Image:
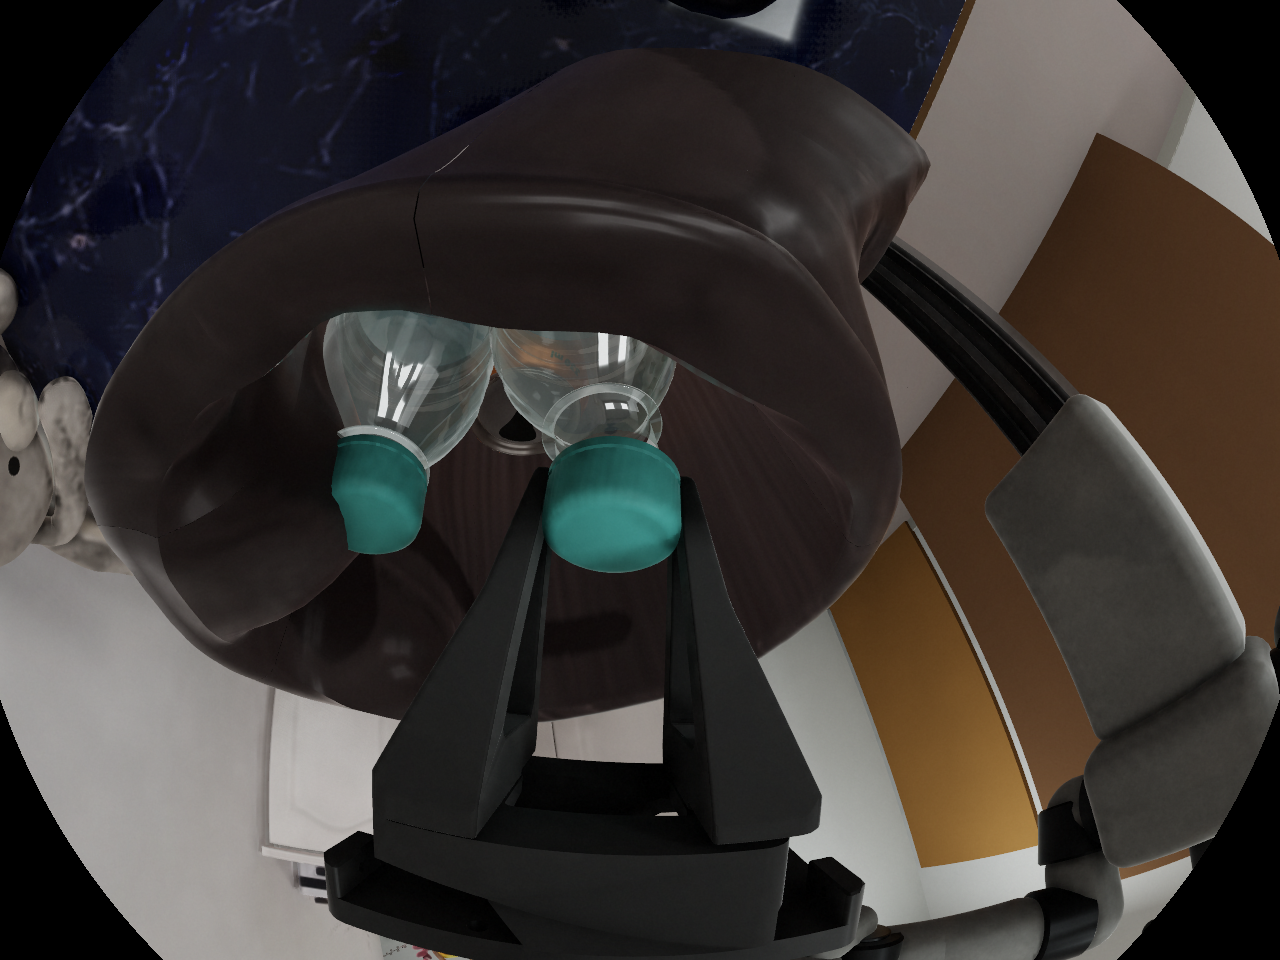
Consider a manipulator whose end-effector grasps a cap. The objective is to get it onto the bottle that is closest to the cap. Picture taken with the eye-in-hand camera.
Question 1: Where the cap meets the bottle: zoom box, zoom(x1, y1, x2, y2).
zoom(470, 320, 770, 620)
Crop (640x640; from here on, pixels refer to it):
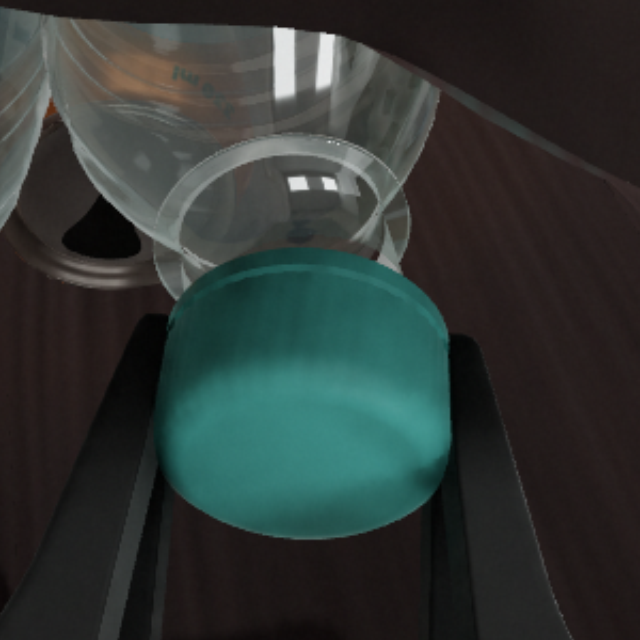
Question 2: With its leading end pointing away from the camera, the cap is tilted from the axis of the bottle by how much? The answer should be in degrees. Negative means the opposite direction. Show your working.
Leading end at [307, 347]
10 mm back along its center line: [303, 420]
If it were straight, that would be at [322, 419]
The difference has a component of 1.6 px towards the camera
At about 5.56 px/mm, that's 1.6 / 5.56 = 0.3 mm
Its rear end leans asin(0.3 / 10) = 2° that way, so its leading end points away from the camera
So: 2
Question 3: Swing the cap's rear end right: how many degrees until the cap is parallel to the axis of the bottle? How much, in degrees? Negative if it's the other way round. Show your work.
Leading end at [307, 347]
10 mm back along its center line: [303, 420]
If it were straight, that would be at [322, 419]
The difference has a component of 19.4 px left
At about 9.55 px/mm, that's 19.4 / 9.55 = 2.0 mm
Its rear end leans asin(2.0 / 10) = 12° that way, so its leading end points right
So: 12
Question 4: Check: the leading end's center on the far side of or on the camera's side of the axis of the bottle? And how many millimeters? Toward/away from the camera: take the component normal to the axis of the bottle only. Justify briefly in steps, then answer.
Leading end at [307, 347], bottle at [283, 245]
Gap along the axis ≈ 17.1 mm
Pushed straight on, it lands at [285, 242]
Its miss has a component of 2.1 px towards the camera
Scale that way ≈ 5.85 px/mm
Offset = 2.1 / 5.85 = 0.4 mm
So: 0.4 mm to the camera's side
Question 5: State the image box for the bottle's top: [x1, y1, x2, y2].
[152, 140, 411, 332]
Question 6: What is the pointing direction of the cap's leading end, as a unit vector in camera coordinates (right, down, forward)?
[0.01, -0.76, 0.65]
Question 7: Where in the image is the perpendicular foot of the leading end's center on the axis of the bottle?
[305, 350]
